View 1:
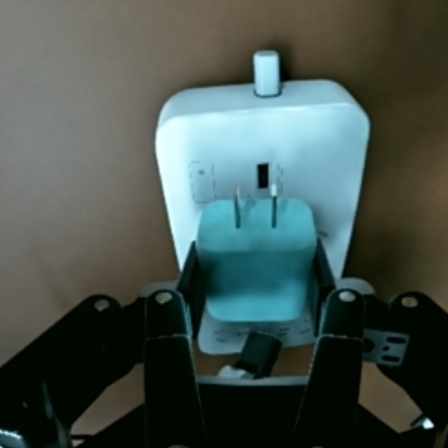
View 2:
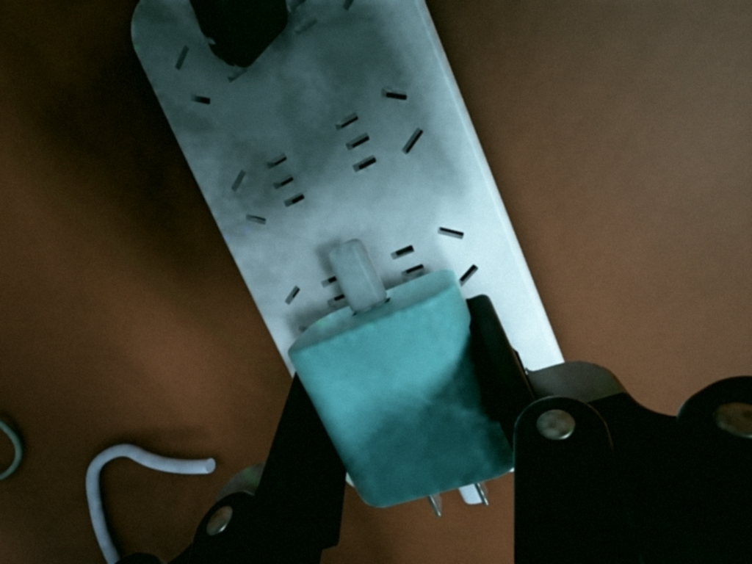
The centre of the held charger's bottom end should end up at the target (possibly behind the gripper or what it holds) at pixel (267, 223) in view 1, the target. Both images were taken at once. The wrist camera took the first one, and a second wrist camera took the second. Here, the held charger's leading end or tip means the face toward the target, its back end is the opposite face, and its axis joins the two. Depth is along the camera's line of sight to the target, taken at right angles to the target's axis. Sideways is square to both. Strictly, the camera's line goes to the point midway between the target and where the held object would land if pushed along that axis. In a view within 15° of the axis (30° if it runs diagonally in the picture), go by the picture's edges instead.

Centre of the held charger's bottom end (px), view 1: (256, 236)
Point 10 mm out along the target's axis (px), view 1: (270, 238)
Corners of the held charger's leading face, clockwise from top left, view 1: (211, 198), (300, 196), (294, 268), (219, 269)
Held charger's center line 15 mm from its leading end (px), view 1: (256, 263)
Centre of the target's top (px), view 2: (395, 337)
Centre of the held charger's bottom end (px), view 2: (411, 359)
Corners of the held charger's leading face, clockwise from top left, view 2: (326, 314), (439, 268), (497, 405), (386, 439)
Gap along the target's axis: 11.9 mm
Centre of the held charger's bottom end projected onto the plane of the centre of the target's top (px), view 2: (418, 342)
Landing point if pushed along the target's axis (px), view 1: (253, 218)

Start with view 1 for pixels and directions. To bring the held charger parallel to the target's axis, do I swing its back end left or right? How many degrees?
7° right

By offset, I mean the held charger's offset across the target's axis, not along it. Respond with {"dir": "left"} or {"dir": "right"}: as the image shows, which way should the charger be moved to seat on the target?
{"dir": "right"}

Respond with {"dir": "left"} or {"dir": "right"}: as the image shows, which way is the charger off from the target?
{"dir": "left"}

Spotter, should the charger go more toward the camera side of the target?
No

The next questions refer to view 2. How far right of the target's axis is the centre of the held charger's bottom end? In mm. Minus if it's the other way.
7.0

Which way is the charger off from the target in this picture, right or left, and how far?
Right, 7.0 mm

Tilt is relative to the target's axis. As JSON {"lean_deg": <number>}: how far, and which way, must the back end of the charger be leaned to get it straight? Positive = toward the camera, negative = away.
{"lean_deg": -5}

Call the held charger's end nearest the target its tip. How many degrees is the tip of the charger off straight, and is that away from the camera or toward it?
5°, away from the camera
